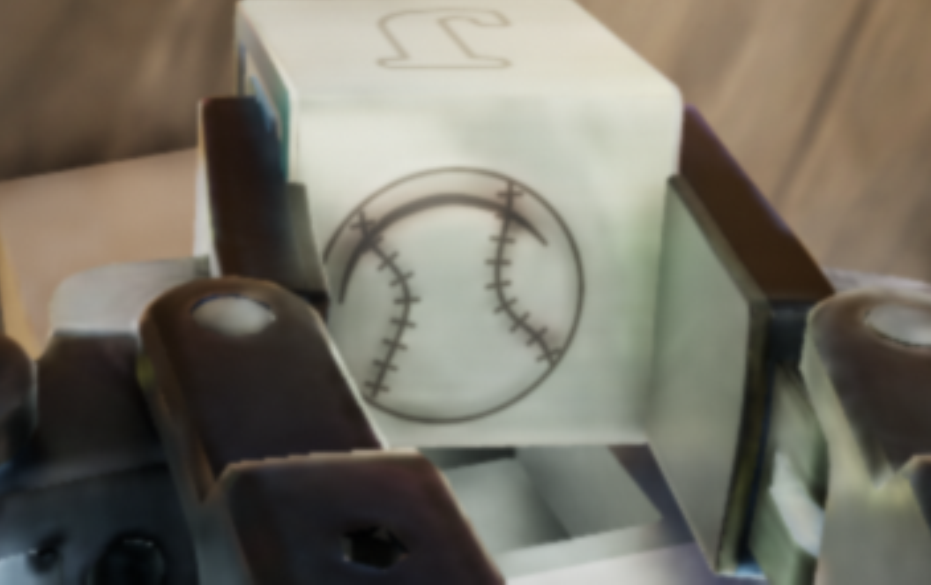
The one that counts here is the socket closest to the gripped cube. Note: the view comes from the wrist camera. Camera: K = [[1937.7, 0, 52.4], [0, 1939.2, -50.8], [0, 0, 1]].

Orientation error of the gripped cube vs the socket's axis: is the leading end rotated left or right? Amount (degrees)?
left, 6.2 deg
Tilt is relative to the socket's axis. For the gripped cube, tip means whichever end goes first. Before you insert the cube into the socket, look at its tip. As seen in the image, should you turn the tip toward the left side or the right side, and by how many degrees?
The right side, 6.2 degrees
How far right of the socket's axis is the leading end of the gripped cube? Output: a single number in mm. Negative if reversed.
2.7
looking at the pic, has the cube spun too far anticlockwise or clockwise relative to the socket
clockwise
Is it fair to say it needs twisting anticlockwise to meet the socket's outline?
Yes
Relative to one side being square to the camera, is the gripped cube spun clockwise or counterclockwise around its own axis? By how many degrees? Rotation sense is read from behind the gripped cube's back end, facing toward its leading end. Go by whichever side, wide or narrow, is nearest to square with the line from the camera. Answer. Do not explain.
counterclockwise, 14.4 deg
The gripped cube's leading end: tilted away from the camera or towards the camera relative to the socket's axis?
towards
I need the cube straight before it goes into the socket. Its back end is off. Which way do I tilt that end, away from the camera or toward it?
Toward the camera.
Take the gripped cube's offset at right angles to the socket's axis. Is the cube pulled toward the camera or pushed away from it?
pushed
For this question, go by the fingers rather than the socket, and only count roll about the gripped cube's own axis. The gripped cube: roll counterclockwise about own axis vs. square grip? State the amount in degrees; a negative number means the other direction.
3.3
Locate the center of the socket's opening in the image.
x=397, y=448
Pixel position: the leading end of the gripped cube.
x=424, y=371
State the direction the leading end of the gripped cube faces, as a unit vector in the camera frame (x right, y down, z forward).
[-0.01, 0.97, 0.23]
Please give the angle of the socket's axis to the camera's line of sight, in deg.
57.0 deg
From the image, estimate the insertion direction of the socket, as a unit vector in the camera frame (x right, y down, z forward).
[0.12, 0.94, 0.31]
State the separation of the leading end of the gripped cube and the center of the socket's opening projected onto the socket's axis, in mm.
5.1 mm
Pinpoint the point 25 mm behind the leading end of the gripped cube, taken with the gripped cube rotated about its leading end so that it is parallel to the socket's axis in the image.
x=407, y=104
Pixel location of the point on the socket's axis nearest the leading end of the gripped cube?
x=393, y=396
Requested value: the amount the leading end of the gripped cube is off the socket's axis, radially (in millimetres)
4.8 mm
